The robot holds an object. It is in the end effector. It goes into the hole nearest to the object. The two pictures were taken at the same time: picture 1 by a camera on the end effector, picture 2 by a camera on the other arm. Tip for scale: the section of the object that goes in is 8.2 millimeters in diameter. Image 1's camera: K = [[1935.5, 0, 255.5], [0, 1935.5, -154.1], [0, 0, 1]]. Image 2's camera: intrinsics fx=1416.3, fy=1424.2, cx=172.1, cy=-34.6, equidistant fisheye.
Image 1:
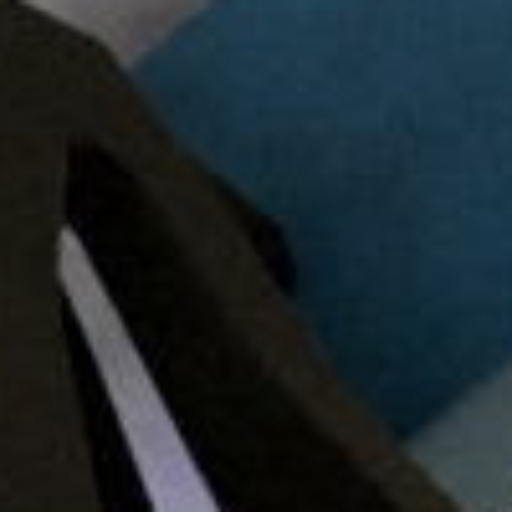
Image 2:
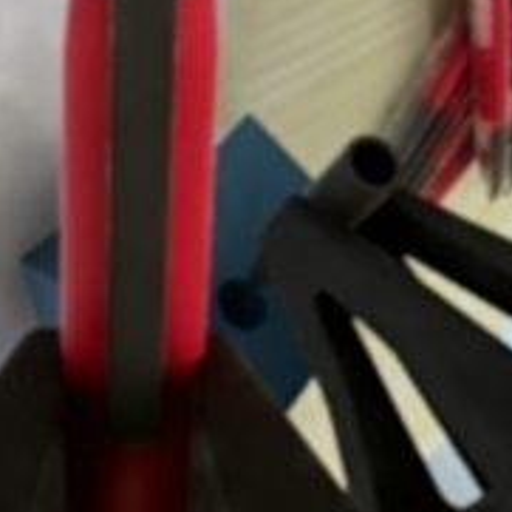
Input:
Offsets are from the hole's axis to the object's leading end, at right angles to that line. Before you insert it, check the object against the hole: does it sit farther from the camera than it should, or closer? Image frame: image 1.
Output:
Closer
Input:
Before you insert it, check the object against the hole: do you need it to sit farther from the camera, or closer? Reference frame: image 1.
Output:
Farther
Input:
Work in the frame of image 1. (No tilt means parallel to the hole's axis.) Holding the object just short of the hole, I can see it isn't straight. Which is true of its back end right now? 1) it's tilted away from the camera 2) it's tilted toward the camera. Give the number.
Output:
1
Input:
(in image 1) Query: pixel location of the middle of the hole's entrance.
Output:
[235, 281]
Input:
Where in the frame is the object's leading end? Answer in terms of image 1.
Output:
[268, 239]
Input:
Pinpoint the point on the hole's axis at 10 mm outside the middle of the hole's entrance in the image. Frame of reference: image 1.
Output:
[169, 247]
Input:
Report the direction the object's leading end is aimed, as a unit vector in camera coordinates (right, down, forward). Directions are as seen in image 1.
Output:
[0.67, 0.40, 0.63]
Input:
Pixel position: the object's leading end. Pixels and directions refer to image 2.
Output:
[250, 287]
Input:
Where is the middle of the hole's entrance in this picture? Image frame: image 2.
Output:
[242, 304]
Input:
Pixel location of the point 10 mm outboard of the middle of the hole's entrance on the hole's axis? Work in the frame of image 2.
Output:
[272, 283]
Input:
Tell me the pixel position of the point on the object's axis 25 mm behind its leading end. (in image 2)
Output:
[304, 233]
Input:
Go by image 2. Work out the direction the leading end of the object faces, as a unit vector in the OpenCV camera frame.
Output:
[-0.33, 0.56, 0.76]
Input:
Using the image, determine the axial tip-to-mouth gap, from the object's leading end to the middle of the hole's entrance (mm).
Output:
0
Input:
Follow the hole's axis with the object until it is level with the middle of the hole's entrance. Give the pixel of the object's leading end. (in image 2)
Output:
[249, 287]
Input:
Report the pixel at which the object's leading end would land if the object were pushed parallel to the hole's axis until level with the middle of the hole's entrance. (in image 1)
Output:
[270, 240]
